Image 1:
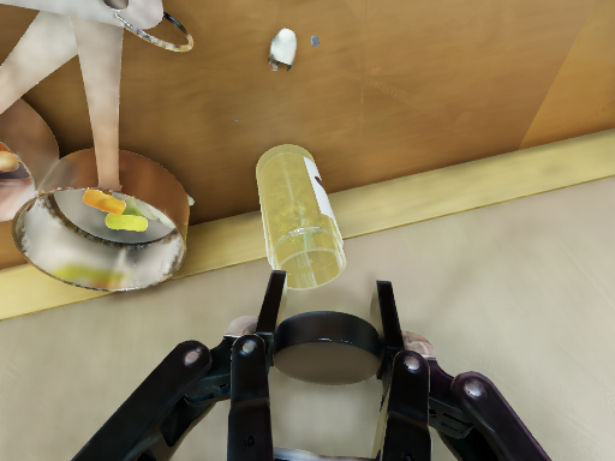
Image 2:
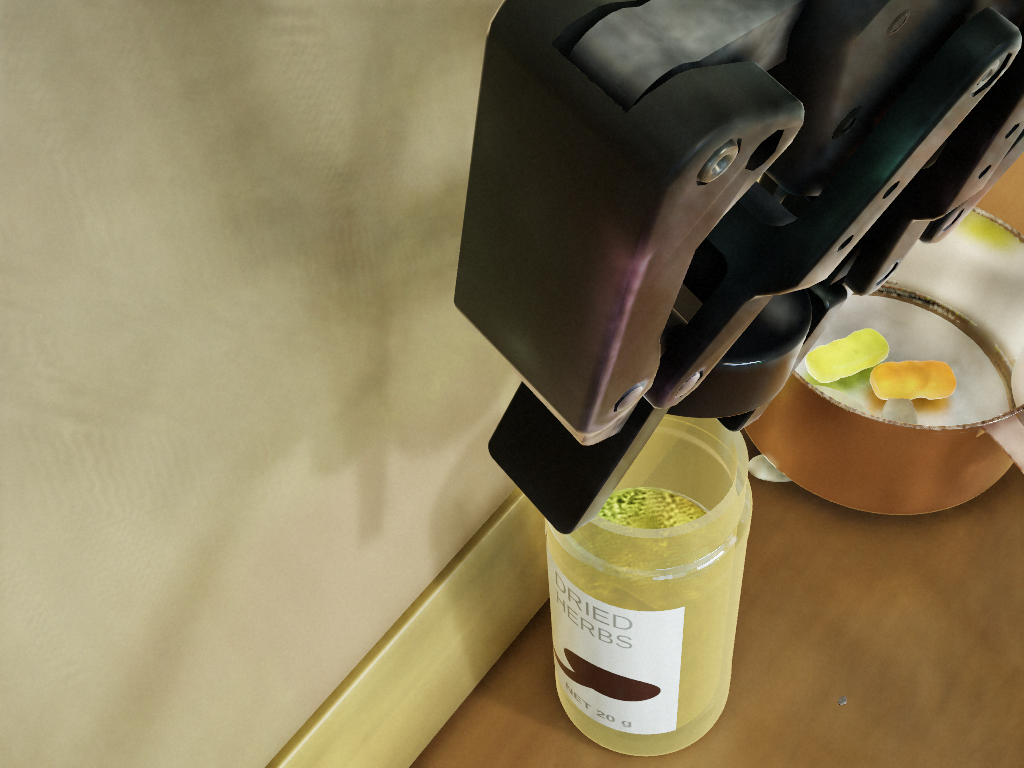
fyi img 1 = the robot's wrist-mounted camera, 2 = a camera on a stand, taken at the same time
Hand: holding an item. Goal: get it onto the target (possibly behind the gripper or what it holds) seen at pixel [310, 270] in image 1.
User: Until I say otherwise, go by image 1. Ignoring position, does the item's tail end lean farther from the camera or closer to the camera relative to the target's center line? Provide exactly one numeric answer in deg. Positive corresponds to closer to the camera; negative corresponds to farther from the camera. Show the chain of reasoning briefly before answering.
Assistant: Leading end at [326, 337]
10 mm back along its center line: [326, 361]
If it were straight, that would be at [332, 361]
The difference has a component of 1.0 px closer to the camera
At about 0.69 px/mm, that's 1.0 / 0.69 = 1.4 mm
Its tail end leans asin(1.4 / 10) = 8° that way, so its leading end points farther from the camera
Answer: 8

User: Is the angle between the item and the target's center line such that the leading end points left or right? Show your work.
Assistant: Leading end at [326, 337]
10 mm back along its center line: [326, 361]
If it were straight, that would be at [332, 361]
The difference has a component of 5.8 px left
At about 2.45 px/mm, that's 5.8 / 2.45 = 2.4 mm
Its tail end leans asin(2.4 / 10) = 14° that way, so its leading end points right
Answer: right

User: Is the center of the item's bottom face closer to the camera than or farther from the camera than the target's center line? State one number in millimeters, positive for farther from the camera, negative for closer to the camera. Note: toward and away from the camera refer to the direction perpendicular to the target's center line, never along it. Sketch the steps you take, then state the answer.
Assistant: Image 1: leading end at [326, 337], target at [310, 270]
Image 2: leading end at [666, 331], target at [648, 457]
Let g be the gap along the axis, d the offset away from image 1's camera, and s the offset to the right in image 1
s ≈ -0.2 mm
In image 1 it looks 29.5 mm out along the axis: 0.85 g + 0.52 d = 29.5
In image 2 it looks 2.5 mm across the axis (right is positive): -0.86 d - 0.5 s = 2.5
Solving: g = 36.4 mm, d = -2.8 mm
Answer: -2.8

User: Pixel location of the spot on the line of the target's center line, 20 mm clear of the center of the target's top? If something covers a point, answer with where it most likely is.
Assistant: [319, 306]

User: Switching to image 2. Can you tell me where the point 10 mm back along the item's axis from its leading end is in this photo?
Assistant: [682, 285]

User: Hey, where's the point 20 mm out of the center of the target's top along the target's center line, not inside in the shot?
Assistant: [650, 388]

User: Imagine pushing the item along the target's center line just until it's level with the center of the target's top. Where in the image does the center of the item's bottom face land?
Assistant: [661, 462]

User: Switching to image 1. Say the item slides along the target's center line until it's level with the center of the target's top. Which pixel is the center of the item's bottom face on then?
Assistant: [309, 268]

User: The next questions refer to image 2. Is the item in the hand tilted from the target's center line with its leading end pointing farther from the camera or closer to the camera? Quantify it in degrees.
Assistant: closer, 8°

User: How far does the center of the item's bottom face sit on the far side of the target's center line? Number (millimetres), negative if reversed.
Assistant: -1.3

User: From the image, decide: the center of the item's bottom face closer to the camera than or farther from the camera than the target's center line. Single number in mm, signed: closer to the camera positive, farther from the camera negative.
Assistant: 1.3
